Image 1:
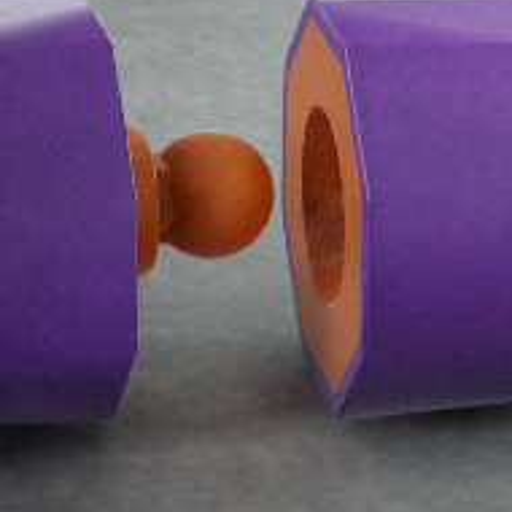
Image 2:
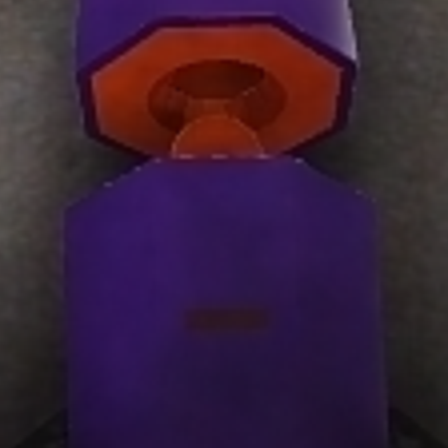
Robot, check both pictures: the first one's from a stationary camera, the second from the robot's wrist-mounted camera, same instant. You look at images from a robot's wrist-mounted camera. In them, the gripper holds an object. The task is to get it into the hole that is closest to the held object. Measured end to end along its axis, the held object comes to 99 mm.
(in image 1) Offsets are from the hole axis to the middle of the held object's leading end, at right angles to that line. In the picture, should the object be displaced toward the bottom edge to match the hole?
Yes
